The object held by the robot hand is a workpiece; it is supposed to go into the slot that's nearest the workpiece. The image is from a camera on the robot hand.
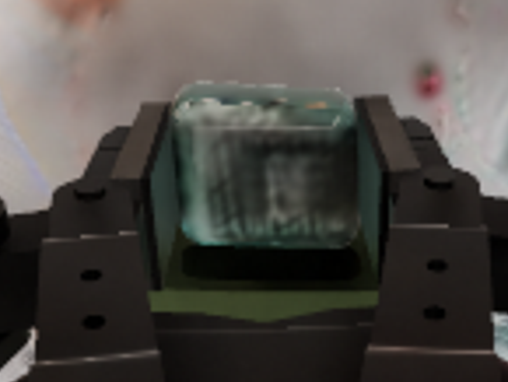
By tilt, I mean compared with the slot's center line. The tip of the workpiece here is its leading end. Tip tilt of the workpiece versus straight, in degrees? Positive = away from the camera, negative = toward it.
+6°

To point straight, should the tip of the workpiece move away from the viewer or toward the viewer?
toward

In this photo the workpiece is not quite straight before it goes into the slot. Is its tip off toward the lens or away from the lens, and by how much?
Away from the lens, 6°
